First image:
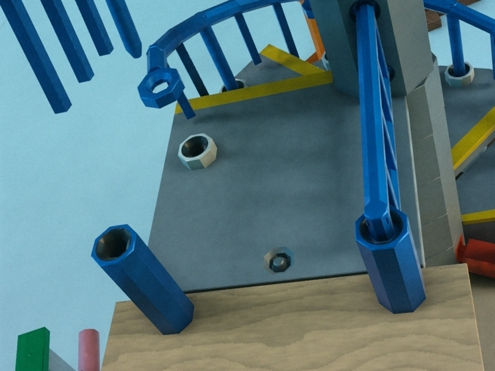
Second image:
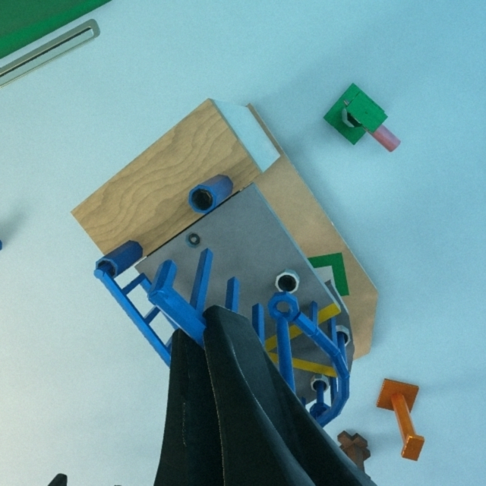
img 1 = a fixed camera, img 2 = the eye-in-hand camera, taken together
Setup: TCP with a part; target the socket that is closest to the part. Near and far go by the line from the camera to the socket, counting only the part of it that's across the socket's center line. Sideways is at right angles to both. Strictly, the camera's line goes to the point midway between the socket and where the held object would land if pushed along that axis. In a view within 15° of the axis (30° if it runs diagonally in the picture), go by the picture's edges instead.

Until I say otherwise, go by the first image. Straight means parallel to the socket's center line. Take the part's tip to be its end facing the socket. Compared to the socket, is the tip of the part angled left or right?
Left.
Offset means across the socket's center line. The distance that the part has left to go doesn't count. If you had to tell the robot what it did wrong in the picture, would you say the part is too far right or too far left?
I'd say it's too far left.
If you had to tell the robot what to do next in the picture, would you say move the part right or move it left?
I'd say move it right.
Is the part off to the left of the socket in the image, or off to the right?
It's off to the left.
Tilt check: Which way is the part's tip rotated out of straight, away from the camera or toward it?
The tip is rotated 13° toward the camera.
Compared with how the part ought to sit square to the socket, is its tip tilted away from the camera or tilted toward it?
Toward it
